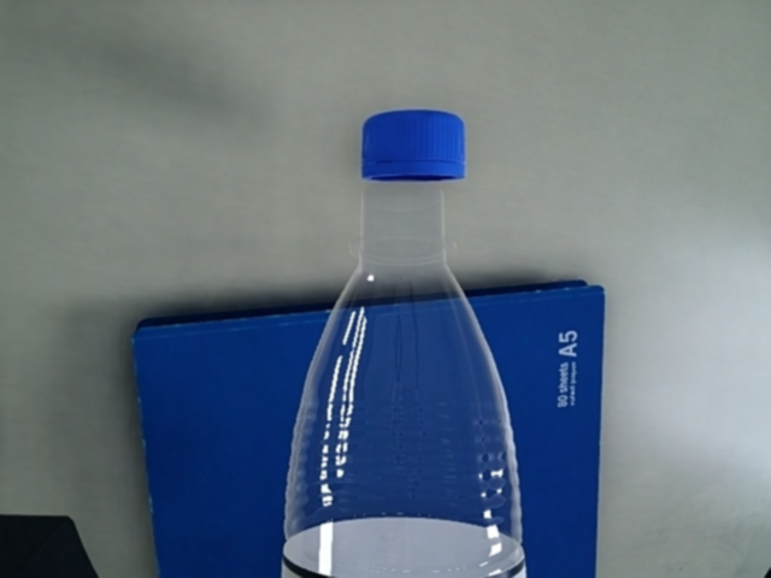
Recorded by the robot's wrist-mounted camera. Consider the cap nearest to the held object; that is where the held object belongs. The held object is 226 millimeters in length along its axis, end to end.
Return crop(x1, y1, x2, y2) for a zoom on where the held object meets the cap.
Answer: crop(150, 50, 630, 530)
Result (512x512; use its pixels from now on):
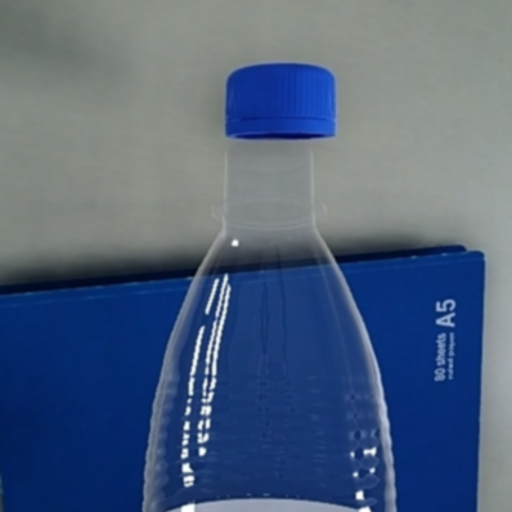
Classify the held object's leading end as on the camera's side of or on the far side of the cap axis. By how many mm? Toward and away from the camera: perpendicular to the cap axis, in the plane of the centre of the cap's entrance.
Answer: Hard to tell from this view: somewhere between 14.0 mm to the camera's side and 7.0 mm to the far side. A closer look or another angle would help.
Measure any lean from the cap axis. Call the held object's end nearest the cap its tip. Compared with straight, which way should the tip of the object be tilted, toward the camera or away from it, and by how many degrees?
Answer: Toward the camera, 21°
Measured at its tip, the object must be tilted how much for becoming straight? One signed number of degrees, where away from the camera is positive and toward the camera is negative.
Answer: -21°
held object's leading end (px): (268, 156)
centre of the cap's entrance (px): (280, 136)
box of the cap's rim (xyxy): [234, 132, 326, 139]
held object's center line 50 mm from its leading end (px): (269, 331)
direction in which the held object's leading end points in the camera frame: [0.01, -0.98, 0.22]
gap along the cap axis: 5.6 mm
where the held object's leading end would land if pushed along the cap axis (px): (268, 136)
